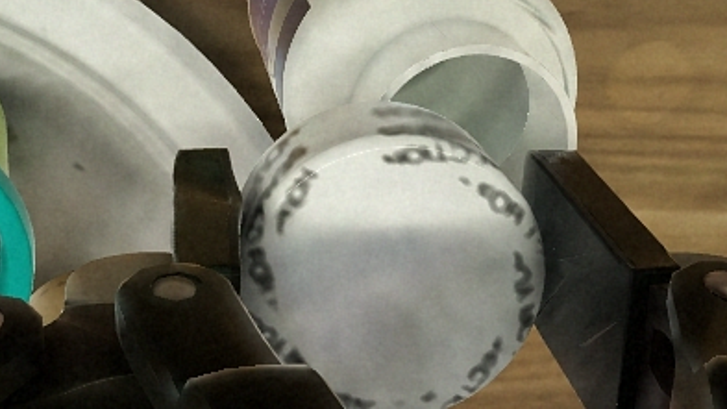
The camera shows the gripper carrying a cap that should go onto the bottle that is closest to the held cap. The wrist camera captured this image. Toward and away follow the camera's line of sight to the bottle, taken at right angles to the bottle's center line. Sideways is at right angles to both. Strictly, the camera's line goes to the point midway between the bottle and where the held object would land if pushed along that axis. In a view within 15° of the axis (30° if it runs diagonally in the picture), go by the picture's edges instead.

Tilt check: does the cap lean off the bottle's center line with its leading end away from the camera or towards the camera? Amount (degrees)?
5° away
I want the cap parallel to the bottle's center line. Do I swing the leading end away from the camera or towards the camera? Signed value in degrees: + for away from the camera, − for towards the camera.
-5
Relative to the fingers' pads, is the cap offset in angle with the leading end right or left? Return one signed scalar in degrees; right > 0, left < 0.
0
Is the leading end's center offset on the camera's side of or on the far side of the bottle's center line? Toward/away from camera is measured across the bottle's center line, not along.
Far side
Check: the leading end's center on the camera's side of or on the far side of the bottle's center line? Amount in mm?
1.7 mm to the far side
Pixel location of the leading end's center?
[368, 228]
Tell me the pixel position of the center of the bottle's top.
[470, 150]
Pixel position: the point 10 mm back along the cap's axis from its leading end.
[382, 258]
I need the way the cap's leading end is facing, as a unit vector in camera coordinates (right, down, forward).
[-0.06, -0.22, 0.97]
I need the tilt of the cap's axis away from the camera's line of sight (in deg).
25
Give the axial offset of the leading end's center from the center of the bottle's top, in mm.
3.1
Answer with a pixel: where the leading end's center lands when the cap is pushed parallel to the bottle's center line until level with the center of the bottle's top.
[364, 218]
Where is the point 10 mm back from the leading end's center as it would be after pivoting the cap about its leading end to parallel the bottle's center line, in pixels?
[383, 264]
